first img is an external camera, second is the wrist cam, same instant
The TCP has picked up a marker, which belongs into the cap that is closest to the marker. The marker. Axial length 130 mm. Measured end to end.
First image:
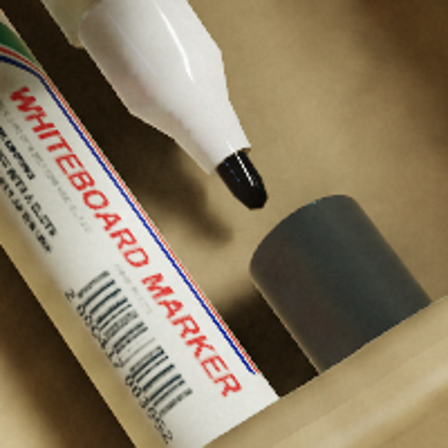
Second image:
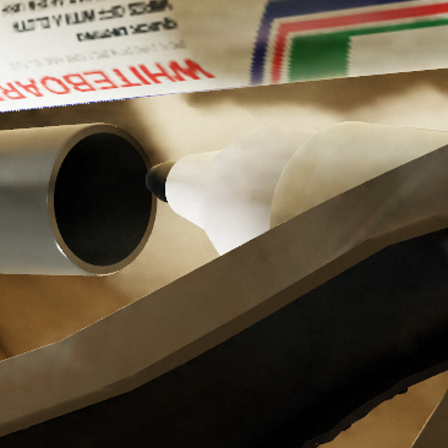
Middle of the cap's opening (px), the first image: (303, 240)
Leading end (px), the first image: (262, 208)
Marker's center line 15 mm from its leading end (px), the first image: (188, 100)
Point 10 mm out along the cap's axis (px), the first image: (255, 176)
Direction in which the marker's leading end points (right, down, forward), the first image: [0.57, 0.82, 0.04]
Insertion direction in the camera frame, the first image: [0.58, 0.78, -0.21]
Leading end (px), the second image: (153, 178)
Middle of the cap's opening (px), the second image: (104, 198)
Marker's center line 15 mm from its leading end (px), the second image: (247, 196)
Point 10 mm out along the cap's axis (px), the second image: (178, 196)
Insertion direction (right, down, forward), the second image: [-0.75, 0.03, 0.66]
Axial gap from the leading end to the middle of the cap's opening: 7 mm
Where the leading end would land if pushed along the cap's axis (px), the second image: (105, 180)
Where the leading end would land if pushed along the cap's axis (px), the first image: (294, 251)
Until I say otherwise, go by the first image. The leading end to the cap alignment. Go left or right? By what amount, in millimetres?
2 mm right
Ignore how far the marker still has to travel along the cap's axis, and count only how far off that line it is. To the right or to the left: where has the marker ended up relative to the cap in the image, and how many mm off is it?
To the left, 2 mm
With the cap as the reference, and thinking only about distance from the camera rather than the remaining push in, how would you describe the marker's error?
Further from the camera than the target
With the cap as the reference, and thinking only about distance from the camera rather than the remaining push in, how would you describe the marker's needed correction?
Closer to the camera
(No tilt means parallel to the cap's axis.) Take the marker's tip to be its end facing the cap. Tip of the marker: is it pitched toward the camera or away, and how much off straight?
Away, 15°
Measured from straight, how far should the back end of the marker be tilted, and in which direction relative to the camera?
15°, away from the camera
